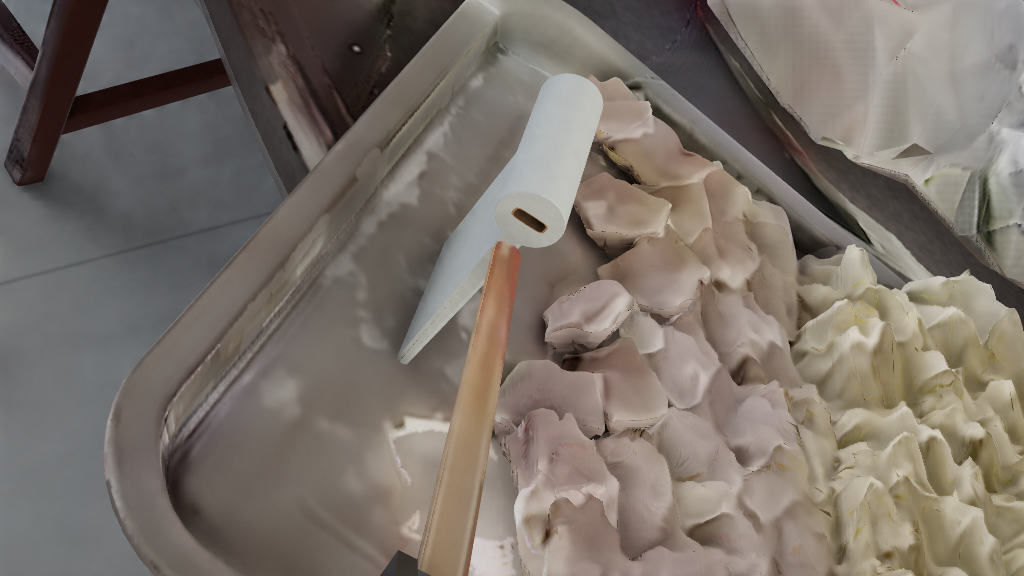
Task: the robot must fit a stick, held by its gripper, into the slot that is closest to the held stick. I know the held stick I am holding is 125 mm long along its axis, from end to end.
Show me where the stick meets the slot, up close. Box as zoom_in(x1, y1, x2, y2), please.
zoom_in(420, 190, 570, 340)
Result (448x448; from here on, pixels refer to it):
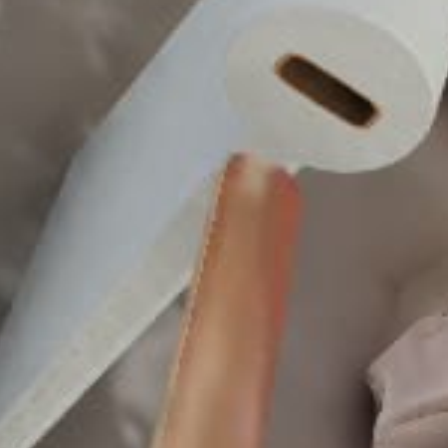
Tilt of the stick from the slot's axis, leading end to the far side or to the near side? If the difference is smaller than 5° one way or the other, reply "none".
Far side
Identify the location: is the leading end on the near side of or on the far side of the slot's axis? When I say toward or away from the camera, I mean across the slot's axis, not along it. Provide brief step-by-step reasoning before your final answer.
Leading end at (264, 170), slot at (327, 91)
Gap along the axis ≈ 7.4 mm
Pushed straight in, it lands at (286, 106)
Its miss has a component of 27.9 px to the far side
Scale that way ≈ 9.57 px/mm
Offset = 27.9 / 9.57 = 2.9 mm
Final answer: Far side
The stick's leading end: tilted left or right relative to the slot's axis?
Left
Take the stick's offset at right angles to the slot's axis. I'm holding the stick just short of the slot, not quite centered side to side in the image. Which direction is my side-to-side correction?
Rightward.
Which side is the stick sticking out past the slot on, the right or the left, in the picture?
left
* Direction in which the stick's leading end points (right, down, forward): [0.12, -0.61, 0.78]
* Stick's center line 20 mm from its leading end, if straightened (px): (198, 353)
